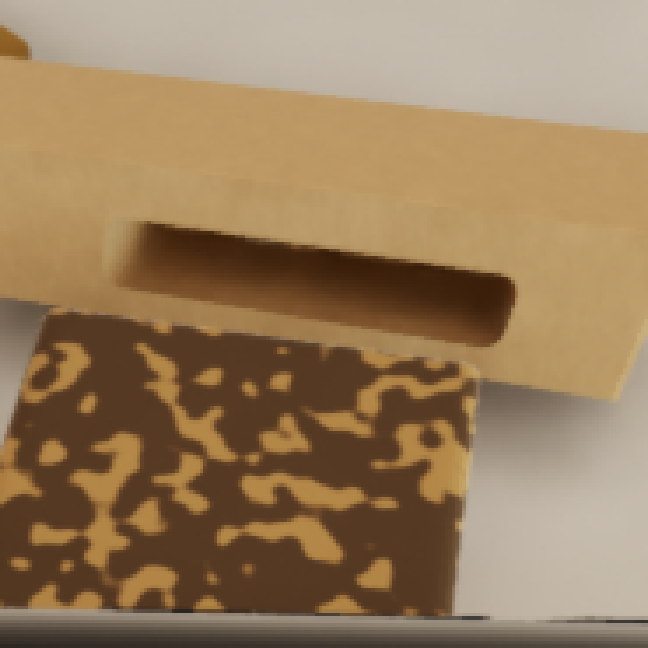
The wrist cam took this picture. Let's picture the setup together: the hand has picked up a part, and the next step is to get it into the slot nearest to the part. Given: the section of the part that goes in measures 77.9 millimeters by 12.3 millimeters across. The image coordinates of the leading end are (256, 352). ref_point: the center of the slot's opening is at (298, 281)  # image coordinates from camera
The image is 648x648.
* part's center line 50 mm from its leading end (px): (205, 580)
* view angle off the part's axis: 43.2 degrees
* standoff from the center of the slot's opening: 26 mm
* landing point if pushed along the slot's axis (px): (290, 279)
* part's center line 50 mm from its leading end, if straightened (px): (176, 525)
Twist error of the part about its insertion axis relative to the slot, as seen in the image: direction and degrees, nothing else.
clockwise 2.7°
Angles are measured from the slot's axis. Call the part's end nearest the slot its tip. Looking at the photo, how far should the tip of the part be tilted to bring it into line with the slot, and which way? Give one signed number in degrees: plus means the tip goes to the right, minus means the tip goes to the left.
9.2°
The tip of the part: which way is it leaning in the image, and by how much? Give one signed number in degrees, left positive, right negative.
9.2°
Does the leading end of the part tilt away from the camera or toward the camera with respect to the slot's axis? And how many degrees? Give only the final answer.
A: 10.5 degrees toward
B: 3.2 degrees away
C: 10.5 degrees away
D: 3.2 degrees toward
A
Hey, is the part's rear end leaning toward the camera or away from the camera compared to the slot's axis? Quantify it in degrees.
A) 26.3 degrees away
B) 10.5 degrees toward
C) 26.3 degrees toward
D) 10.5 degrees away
D
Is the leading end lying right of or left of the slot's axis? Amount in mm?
left, 2 mm
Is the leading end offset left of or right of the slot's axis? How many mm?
left, 2 mm
